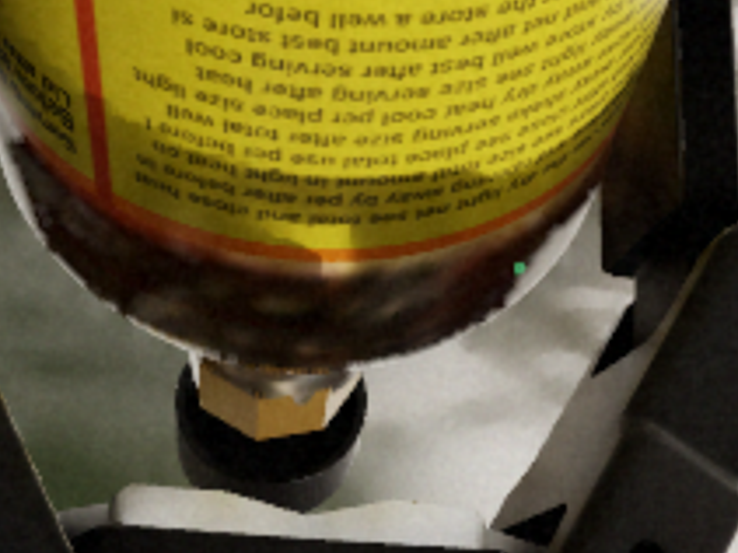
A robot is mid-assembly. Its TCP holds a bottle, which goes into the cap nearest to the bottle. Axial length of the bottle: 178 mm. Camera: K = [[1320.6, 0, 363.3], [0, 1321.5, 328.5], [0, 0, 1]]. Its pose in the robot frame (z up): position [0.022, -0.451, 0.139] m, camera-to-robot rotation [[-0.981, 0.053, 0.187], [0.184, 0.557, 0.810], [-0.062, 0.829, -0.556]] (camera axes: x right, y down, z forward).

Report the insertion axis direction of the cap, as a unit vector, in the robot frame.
[0.29, 0.96, -0.01]
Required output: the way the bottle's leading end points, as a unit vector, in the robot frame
[0.28, 0.96, -0.01]
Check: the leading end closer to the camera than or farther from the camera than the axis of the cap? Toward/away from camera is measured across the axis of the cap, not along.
Closer
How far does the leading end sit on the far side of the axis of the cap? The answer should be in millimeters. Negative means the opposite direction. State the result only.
-2
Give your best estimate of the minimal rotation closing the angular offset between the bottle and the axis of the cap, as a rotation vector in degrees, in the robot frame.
[0, 0, -1]
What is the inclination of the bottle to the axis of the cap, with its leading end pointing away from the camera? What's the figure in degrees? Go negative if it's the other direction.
0
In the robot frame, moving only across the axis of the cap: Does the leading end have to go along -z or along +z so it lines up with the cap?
-z
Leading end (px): x=273, y=366
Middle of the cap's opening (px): x=271, y=397
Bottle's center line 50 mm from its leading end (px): x=289, y=151
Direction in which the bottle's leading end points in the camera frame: [-0.10, 0.54, 0.84]
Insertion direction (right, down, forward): [-0.11, 0.54, 0.83]
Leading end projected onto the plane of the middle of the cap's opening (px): x=269, y=405
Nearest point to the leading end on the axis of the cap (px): x=275, y=357
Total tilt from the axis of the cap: 1°
